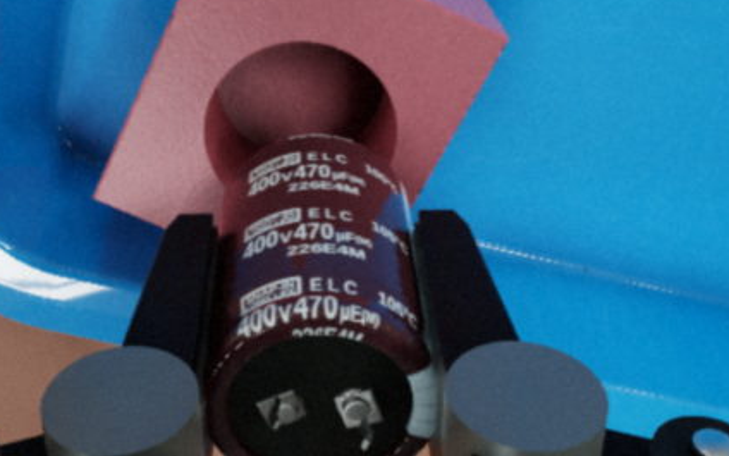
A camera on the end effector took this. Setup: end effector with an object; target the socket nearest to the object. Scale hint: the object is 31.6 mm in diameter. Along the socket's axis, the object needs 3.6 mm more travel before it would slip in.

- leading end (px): [314, 213]
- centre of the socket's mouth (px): [300, 134]
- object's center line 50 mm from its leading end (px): [320, 430]
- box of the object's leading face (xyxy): [221, 131, 407, 288]
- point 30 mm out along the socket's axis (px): [299, 216]
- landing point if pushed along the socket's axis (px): [314, 203]
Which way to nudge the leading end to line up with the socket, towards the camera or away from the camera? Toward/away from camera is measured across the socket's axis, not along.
towards
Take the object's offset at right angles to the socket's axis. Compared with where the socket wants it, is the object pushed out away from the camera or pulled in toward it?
Pushed out
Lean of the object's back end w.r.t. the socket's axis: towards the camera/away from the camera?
away
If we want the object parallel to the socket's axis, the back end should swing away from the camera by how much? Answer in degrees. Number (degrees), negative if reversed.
-6
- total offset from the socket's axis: 13 mm
